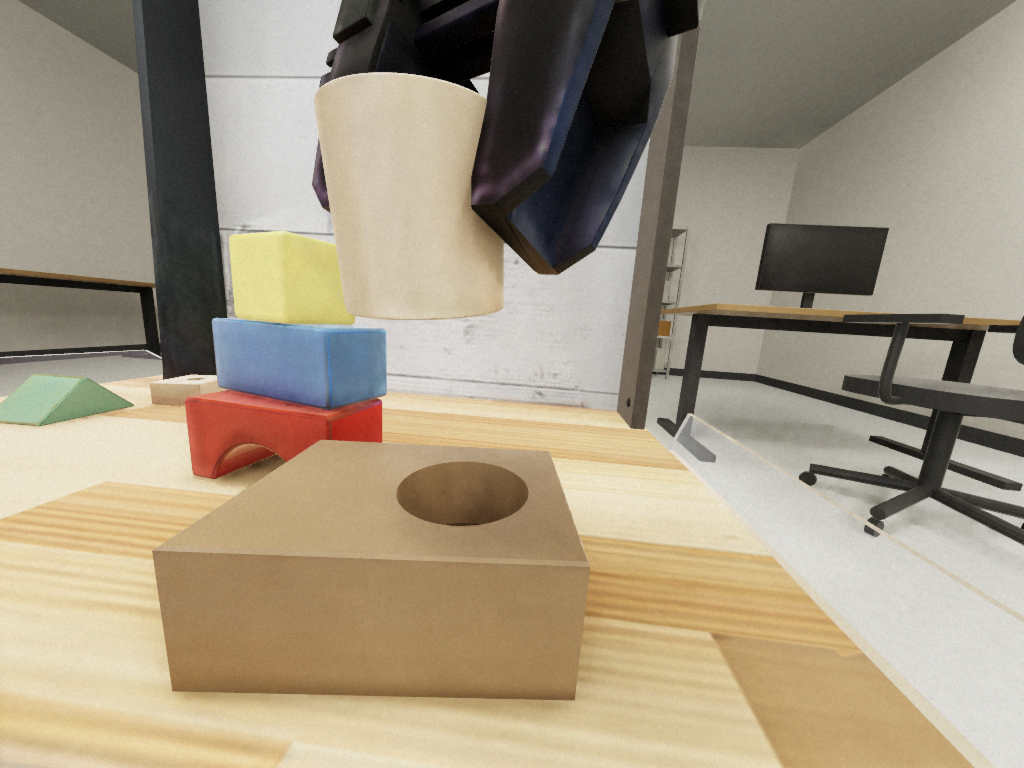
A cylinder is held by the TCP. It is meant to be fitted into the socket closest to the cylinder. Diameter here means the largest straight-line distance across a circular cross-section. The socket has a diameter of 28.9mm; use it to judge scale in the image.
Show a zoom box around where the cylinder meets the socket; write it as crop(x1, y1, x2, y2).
crop(100, 60, 730, 690)
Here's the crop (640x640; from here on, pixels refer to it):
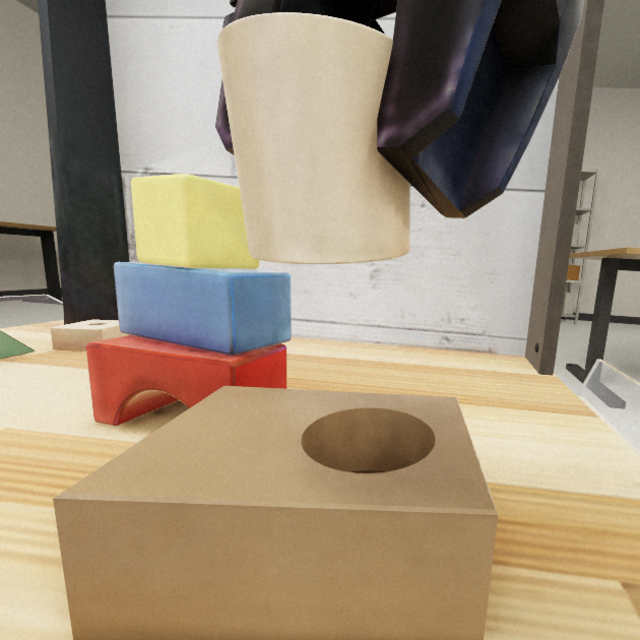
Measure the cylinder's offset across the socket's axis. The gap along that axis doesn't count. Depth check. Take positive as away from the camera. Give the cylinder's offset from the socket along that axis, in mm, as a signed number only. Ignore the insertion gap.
-4
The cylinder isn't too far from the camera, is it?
No, it isn't.
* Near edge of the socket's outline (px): [373, 473]
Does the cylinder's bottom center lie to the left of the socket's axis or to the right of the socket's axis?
Left
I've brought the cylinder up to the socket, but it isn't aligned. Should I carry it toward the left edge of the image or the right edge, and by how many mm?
The right edge, 8 mm
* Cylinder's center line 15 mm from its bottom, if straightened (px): [335, 165]
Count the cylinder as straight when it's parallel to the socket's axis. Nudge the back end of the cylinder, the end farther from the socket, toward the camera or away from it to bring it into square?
Away from it
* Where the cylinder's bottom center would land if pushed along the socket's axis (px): [330, 445]
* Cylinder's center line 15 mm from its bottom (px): [327, 162]
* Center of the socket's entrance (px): [370, 434]
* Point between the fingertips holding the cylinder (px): [337, 176]
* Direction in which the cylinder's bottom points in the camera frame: [-0.01, 0.94, 0.34]
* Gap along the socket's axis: 39 mm
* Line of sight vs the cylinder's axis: 83°
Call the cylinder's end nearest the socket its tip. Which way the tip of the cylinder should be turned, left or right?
It should be turned to the left.
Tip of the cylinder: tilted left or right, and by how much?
Right by 5°
